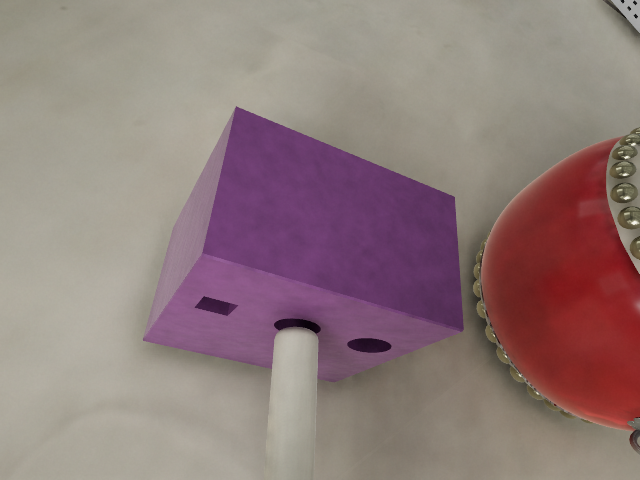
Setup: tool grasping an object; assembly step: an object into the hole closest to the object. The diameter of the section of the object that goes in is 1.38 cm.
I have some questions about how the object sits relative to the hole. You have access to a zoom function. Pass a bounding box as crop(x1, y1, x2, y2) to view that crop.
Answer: crop(130, 200, 410, 480)
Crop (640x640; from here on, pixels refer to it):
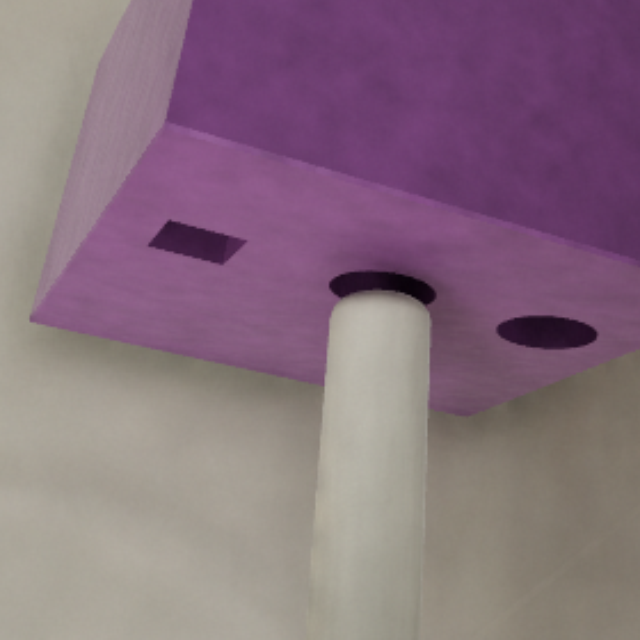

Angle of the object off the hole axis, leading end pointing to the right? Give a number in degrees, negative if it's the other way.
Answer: -3

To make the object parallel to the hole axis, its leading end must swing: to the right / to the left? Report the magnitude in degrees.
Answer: 3 deg right

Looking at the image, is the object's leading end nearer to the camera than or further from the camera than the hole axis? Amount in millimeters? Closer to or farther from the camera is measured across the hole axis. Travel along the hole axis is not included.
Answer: 7.6 mm nearer

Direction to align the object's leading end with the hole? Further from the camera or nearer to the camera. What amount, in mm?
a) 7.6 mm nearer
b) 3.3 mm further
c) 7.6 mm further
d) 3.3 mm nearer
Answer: c

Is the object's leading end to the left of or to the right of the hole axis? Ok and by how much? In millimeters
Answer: 0.0 mm

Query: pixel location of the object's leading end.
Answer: (381, 301)

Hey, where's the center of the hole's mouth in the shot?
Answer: (382, 291)

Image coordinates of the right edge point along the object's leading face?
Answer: (428, 304)

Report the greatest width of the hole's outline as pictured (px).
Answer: 107

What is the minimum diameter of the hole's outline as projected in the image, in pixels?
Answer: 37

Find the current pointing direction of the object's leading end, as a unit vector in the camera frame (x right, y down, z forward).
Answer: [0.03, -0.86, 0.51]

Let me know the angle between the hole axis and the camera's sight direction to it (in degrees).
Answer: 70

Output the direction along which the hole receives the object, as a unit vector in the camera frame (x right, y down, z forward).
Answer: [0.08, -0.86, 0.50]

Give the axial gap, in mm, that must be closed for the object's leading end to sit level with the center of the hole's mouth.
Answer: 4.3 mm

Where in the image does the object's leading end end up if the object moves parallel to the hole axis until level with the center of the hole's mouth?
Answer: (384, 272)

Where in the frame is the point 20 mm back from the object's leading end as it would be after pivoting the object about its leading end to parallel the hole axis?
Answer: (365, 449)
